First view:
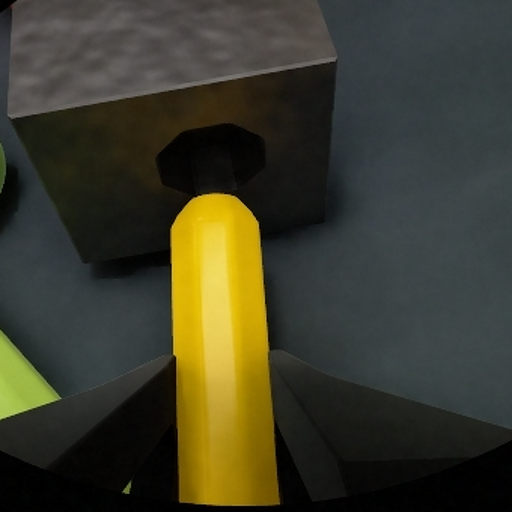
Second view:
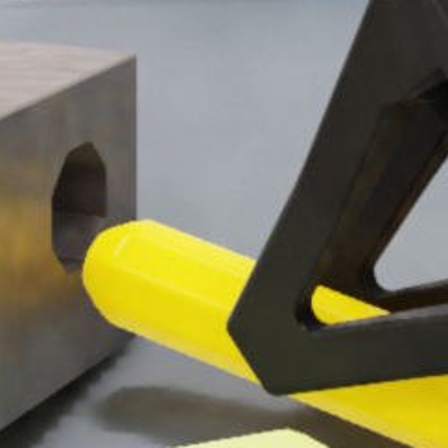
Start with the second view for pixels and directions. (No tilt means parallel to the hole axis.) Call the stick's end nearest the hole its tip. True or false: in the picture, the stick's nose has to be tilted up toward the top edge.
False
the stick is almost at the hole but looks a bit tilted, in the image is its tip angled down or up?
its tip is angled up.
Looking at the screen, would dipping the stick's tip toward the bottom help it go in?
Yes
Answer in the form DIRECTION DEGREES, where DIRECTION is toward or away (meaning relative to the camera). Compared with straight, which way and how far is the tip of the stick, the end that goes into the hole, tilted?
away 3
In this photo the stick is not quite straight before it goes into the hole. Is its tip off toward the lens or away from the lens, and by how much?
Away from the lens, 3°
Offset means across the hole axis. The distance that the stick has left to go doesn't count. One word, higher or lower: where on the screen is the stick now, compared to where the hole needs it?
lower
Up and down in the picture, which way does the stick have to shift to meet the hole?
Up
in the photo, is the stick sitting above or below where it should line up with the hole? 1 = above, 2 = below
2
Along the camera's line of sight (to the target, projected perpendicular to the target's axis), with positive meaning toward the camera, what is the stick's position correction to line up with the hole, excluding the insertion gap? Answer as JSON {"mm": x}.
{"mm": 2}
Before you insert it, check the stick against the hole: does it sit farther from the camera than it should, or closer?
Farther
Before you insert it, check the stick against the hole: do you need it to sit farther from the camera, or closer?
Closer
